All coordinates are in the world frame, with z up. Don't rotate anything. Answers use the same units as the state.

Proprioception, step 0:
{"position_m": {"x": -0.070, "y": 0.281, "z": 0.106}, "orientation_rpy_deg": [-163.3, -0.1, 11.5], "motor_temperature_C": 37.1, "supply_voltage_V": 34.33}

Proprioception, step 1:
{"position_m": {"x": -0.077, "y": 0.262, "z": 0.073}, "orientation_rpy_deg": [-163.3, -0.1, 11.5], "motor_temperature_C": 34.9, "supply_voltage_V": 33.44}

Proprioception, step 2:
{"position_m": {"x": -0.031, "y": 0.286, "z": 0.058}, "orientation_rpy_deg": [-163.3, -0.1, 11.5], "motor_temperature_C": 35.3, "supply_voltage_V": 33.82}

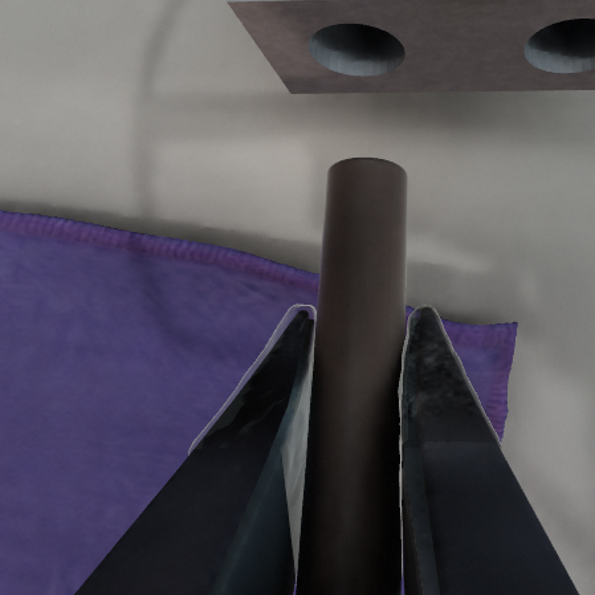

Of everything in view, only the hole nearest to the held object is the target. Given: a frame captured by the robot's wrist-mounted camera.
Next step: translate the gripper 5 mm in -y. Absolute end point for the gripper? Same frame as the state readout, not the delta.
{"x": -0.031, "y": 0.281, "z": 0.058}
